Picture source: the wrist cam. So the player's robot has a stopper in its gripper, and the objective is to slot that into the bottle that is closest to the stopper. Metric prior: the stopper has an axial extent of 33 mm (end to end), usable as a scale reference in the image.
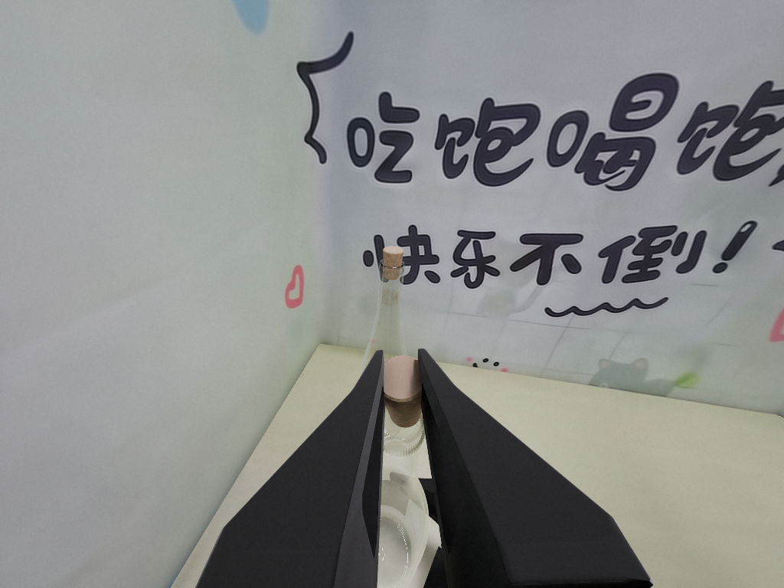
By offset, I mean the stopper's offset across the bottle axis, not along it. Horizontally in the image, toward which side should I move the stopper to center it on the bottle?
The left.

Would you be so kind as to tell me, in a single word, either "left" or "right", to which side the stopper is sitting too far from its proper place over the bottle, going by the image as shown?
right

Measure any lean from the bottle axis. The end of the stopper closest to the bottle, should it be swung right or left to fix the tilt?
It should be swung left.

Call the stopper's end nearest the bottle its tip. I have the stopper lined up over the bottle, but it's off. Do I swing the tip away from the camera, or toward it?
Toward the camera.

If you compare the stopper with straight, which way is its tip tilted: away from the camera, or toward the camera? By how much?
Away from the camera, 8 degrees

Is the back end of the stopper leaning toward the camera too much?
Yes

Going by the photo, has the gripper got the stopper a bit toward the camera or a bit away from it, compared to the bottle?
A bit toward the camera, 5 mm.

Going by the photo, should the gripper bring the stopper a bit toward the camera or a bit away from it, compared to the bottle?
A bit away from the camera, 5 mm.
